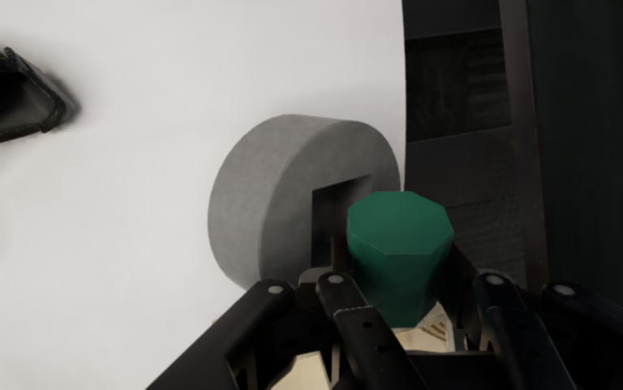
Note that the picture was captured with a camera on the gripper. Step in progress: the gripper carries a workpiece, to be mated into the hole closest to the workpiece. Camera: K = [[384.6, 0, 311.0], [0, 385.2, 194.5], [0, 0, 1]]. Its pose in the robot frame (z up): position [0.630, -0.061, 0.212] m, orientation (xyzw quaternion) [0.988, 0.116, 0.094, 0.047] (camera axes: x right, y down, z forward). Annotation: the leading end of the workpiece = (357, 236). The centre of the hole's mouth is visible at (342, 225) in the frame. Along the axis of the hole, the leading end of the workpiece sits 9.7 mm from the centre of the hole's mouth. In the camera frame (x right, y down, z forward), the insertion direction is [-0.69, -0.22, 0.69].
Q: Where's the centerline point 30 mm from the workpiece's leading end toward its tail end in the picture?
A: (417, 273)
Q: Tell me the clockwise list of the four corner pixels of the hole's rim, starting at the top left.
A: (311, 189), (372, 173), (367, 254), (310, 282)
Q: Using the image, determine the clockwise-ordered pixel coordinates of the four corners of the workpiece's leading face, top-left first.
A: (344, 208), (374, 189), (368, 259), (341, 280)
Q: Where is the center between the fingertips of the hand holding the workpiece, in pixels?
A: (386, 252)
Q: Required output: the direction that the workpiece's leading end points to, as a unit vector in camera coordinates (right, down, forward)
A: [-0.69, -0.40, 0.60]
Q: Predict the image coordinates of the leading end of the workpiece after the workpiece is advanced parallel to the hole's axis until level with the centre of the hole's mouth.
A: (340, 230)
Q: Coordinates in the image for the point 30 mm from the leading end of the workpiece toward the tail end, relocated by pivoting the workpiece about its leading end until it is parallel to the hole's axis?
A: (419, 260)
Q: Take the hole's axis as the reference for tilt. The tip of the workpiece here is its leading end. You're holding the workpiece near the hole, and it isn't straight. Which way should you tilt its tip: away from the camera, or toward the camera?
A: away
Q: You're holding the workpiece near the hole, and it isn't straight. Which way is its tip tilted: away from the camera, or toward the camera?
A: toward
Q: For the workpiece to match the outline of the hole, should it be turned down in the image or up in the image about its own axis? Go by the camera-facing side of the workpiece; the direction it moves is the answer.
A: up
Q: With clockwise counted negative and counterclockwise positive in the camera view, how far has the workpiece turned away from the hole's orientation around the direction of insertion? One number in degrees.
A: +12.9°
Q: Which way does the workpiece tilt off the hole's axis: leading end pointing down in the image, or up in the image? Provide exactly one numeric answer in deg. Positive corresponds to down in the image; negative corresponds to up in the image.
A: -9.3
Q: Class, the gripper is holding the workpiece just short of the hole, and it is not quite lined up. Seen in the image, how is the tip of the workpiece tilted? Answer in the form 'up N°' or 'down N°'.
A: up 9.3°
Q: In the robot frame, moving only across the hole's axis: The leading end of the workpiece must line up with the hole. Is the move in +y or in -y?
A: +y
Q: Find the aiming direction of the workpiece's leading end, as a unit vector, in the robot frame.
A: [-0.63, 0.18, -0.75]
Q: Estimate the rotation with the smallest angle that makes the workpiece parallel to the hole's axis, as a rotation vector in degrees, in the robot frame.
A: [-8, -5, 6]
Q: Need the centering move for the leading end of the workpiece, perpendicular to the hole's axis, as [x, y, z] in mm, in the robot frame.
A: [0.5, 2.1, -0.3]
